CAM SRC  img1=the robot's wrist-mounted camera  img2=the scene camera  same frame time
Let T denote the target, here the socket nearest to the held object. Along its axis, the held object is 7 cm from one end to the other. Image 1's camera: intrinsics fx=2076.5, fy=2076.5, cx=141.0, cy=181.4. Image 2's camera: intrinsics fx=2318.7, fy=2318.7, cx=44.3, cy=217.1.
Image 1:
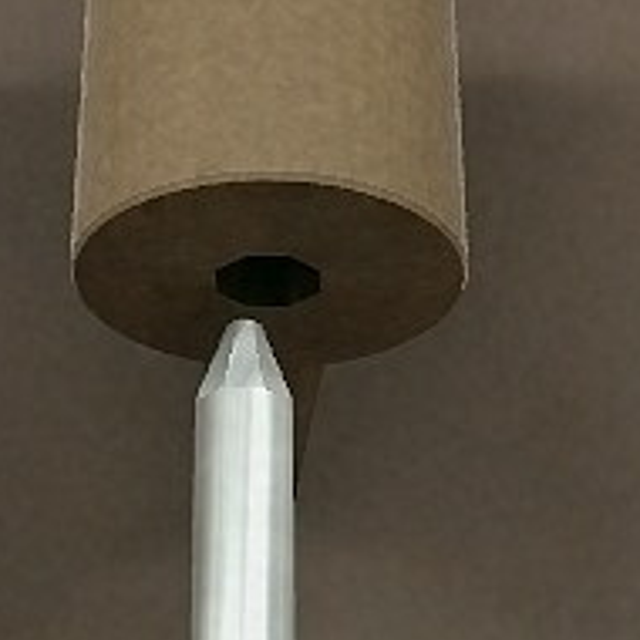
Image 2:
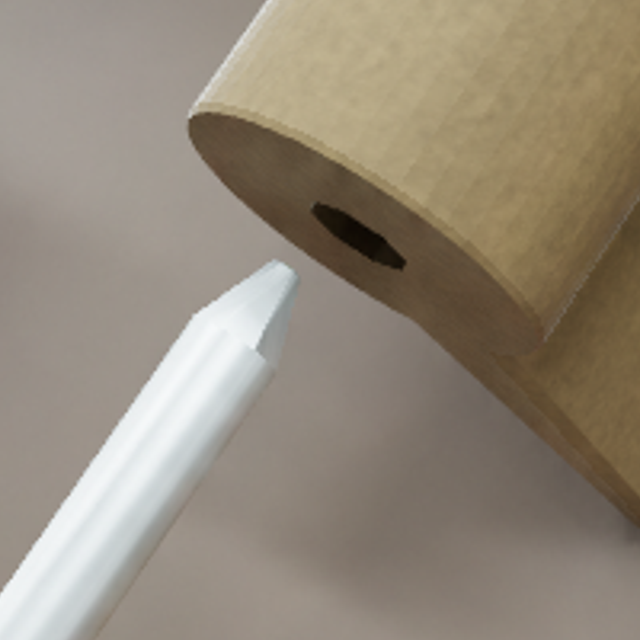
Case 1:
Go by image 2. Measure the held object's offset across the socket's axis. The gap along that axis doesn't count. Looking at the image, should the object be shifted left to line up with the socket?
No
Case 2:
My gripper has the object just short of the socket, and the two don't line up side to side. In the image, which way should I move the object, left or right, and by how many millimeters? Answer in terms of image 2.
Right, 3 mm
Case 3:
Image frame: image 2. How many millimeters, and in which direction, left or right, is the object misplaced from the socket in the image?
3 mm, left
